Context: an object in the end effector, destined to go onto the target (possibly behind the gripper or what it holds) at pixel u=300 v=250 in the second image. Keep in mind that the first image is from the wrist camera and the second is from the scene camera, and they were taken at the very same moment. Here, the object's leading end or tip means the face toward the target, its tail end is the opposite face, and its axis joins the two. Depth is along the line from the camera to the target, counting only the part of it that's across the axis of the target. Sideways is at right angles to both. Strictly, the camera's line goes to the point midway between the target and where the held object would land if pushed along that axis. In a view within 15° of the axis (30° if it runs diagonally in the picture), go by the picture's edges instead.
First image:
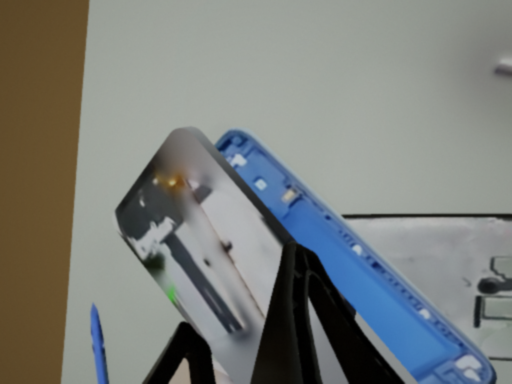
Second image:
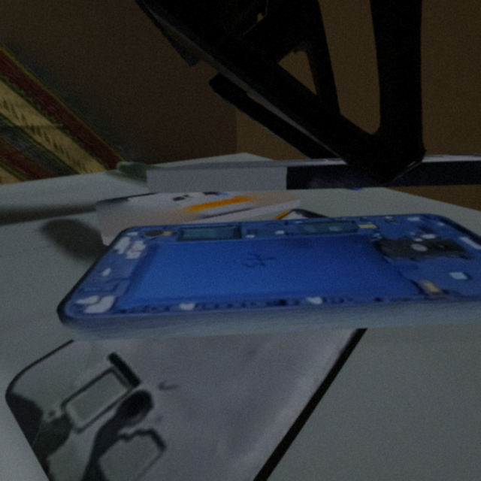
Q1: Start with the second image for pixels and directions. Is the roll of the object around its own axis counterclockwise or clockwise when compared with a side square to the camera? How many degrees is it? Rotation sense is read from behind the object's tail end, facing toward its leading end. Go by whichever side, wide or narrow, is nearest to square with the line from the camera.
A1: 16° counterclockwise
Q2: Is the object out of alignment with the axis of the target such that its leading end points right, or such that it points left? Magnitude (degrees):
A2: 4° right
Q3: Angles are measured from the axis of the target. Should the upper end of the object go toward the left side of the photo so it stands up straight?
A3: No
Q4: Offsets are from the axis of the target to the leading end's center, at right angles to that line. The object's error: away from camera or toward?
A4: Away from the camera.
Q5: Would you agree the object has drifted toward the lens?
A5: No
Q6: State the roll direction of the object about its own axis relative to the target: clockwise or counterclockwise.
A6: Clockwise
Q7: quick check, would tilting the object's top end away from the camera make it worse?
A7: yes
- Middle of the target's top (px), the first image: (304, 288)
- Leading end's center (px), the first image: (249, 296)
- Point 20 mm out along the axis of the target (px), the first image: (296, 306)
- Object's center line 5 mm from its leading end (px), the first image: (244, 302)
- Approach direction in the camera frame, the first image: [0.33, -0.16, 0.93]
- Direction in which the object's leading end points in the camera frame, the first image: [0.42, -0.28, 0.87]
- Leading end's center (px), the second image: (345, 177)
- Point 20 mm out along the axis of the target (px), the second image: (303, 207)
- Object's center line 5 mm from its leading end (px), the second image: (346, 165)
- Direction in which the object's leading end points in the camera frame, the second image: [0.04, 0.96, 0.28]
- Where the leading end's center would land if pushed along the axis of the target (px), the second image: (337, 241)
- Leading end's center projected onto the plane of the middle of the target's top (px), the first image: (268, 270)
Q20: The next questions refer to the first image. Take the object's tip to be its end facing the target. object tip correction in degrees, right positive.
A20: -2
